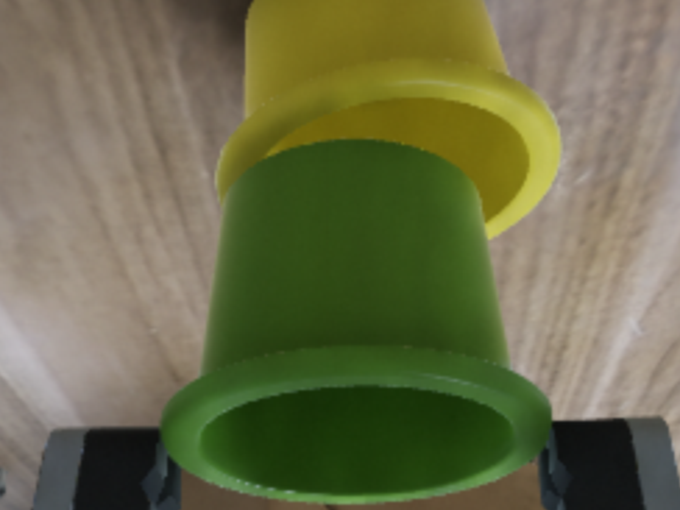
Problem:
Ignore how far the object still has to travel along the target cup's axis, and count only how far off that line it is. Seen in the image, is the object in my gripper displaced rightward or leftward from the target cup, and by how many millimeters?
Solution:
Leftward, 6.6 mm
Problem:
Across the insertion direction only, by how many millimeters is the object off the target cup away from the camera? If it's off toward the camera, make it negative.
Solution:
-3.5 mm
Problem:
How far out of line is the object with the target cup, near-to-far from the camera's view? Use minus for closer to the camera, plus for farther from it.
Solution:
-3.5 mm
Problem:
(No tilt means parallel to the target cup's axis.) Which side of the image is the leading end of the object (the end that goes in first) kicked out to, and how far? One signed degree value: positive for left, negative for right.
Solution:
-5.3°
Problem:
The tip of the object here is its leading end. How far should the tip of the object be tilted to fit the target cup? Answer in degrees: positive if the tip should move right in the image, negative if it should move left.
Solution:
-5.3°
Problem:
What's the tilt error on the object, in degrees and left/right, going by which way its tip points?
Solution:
5.3° right
